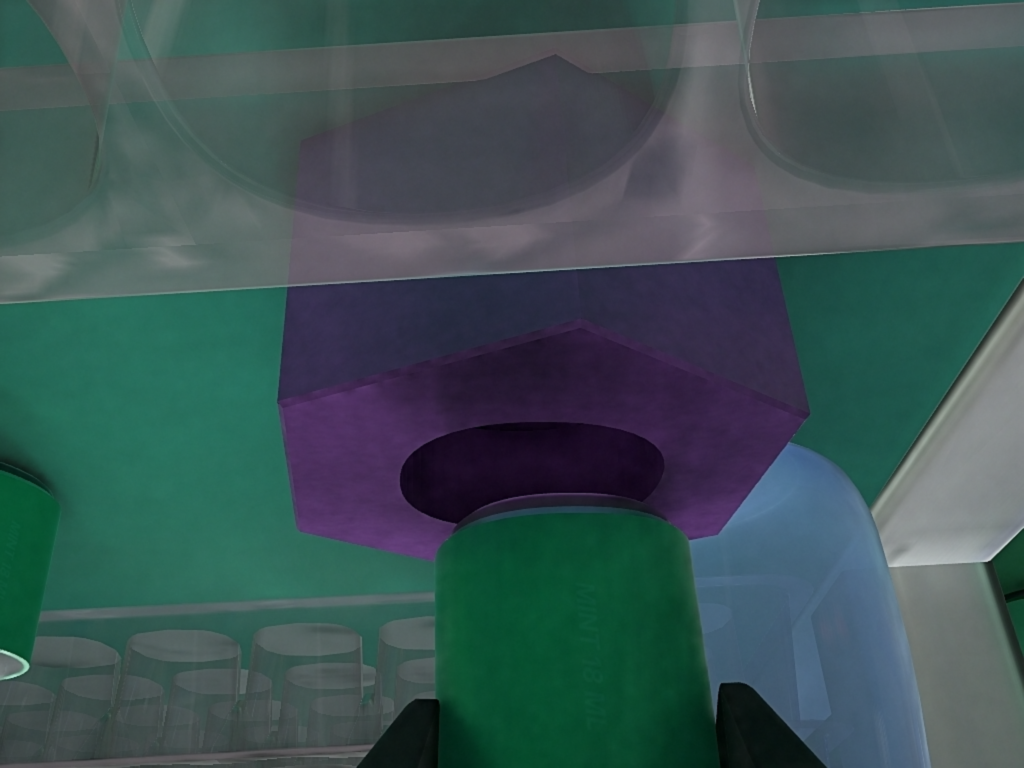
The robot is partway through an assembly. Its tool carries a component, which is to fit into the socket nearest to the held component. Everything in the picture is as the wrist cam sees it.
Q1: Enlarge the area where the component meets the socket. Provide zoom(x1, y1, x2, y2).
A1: zoom(240, 208, 800, 768)
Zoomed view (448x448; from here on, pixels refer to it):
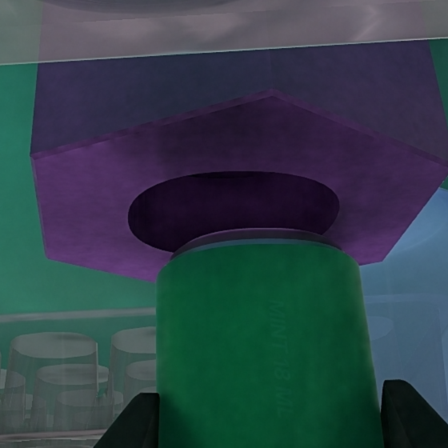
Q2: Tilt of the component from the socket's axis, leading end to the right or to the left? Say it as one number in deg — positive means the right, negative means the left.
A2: 0
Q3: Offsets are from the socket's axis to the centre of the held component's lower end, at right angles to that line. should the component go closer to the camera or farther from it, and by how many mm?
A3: closer to the camera, 6 mm
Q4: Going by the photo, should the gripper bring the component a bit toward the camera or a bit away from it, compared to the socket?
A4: A bit toward the camera, 6 mm.
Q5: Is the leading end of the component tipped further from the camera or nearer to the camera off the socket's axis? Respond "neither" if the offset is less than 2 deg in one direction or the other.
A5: neither
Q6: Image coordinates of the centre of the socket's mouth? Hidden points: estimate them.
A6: [233, 218]
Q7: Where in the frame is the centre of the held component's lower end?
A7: [254, 254]
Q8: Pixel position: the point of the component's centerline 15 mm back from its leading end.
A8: [261, 350]
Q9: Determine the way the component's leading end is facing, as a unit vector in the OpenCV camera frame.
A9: [-0.04, -0.86, 0.51]
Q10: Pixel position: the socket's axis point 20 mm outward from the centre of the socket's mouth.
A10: [241, 349]
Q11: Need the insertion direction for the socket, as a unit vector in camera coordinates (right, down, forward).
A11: [-0.04, -0.86, 0.52]
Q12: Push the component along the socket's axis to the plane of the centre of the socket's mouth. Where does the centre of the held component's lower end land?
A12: [253, 232]
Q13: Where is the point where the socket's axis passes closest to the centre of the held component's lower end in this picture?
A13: [234, 240]
